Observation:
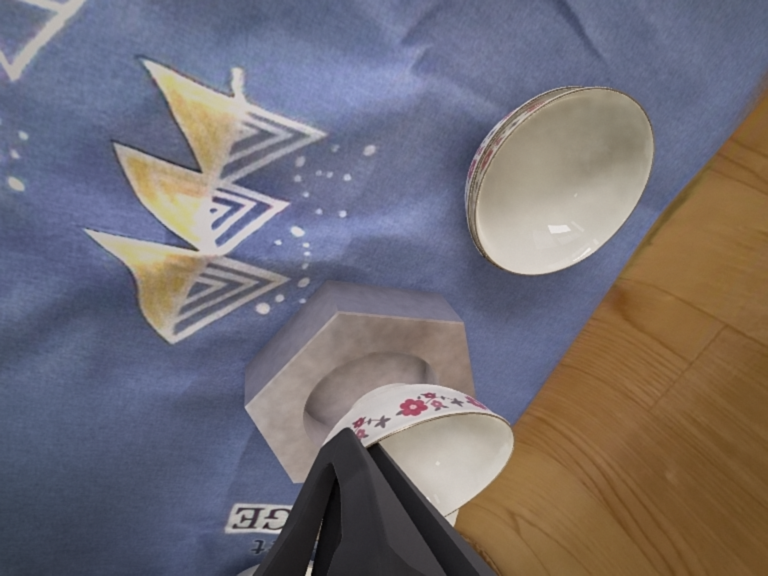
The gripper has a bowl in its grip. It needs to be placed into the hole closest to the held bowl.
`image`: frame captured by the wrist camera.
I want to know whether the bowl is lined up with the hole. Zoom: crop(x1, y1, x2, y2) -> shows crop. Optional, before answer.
crop(160, 180, 510, 530)
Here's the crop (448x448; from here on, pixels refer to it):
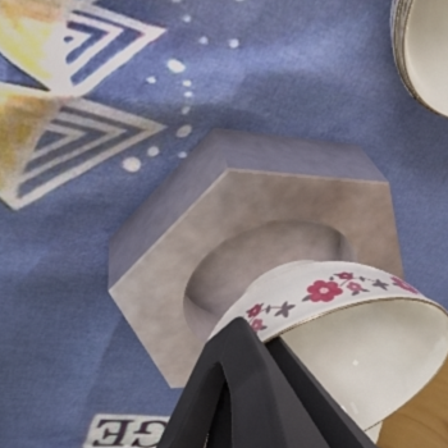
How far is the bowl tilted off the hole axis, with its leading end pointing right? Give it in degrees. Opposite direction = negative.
-1.2
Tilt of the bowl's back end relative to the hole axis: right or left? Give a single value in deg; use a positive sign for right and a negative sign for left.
1.2
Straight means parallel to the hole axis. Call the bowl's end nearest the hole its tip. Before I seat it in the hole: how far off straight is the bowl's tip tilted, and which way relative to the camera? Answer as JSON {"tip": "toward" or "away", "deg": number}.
{"tip": "toward", "deg": 8.3}
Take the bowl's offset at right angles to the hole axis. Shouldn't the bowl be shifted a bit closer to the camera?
No
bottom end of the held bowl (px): [288, 295]
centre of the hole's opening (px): [274, 291]
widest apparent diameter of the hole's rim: 183 px
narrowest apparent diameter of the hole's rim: 125 px
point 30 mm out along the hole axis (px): [293, 344]
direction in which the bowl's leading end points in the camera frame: [-0.33, -0.58, 0.74]
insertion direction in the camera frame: [-0.28, -0.48, 0.83]
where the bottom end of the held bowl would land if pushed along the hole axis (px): [266, 238]
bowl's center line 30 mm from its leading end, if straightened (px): [314, 363]
